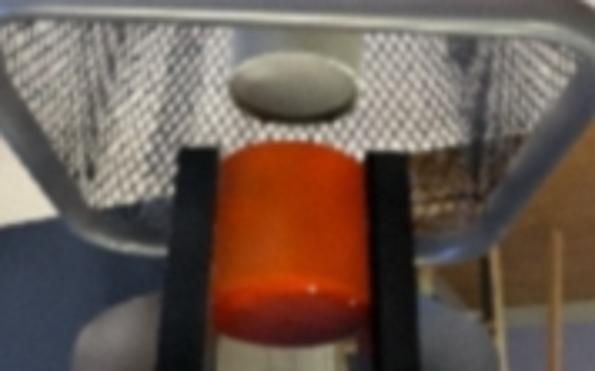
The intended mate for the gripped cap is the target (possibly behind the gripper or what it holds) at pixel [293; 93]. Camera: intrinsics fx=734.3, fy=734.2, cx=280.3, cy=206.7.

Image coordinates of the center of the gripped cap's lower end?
(290, 184)

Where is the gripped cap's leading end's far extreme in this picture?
(288, 222)

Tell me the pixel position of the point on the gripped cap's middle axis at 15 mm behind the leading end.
(288, 265)

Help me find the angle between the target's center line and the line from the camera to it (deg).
58°

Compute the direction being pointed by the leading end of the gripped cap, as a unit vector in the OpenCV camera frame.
[0.03, -0.87, 0.50]

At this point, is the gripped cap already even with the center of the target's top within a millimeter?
no

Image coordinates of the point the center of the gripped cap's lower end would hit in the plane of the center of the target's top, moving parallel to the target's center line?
(293, 106)

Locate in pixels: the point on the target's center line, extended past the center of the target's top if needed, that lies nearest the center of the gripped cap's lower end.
(290, 173)

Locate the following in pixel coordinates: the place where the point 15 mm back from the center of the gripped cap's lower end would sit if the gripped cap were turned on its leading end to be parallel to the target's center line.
(287, 269)

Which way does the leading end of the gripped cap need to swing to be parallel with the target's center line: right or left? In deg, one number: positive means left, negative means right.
-1

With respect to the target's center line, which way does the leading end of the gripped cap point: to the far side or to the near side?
far side

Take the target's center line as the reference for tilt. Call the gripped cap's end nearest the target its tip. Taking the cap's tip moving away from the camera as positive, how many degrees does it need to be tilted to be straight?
-6°

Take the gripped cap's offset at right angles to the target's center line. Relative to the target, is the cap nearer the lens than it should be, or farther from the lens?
Farther
